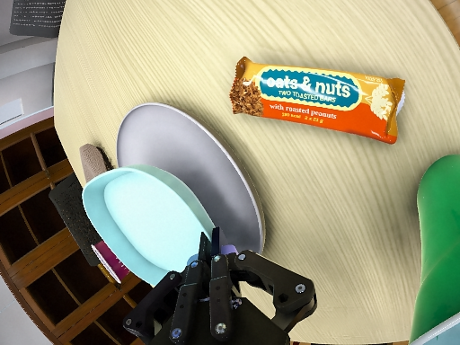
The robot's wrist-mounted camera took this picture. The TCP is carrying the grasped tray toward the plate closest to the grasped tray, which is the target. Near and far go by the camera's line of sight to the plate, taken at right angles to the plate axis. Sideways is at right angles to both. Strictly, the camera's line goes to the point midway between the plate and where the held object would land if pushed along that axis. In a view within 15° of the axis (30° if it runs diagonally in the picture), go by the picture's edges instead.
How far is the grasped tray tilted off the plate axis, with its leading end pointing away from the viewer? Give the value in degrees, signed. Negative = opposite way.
+12
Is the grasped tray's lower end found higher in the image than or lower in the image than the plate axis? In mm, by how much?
16.6 mm lower
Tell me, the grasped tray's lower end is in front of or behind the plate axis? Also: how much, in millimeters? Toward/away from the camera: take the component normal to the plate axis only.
Unclear from this view: somewhere between 9.0 mm in front and 3.0 mm behind. A closer look or another angle would help.
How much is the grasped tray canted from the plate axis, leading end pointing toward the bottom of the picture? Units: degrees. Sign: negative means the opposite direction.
-11
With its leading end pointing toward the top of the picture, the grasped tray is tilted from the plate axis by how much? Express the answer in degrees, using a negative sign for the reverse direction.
+11
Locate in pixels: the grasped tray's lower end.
x=159, y=229
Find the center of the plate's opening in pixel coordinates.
x=170, y=204
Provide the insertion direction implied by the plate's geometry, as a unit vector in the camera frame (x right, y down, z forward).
[0.54, -0.42, 0.73]
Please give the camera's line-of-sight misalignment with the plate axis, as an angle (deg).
62
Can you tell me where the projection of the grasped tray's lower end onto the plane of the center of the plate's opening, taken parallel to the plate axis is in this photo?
x=179, y=214
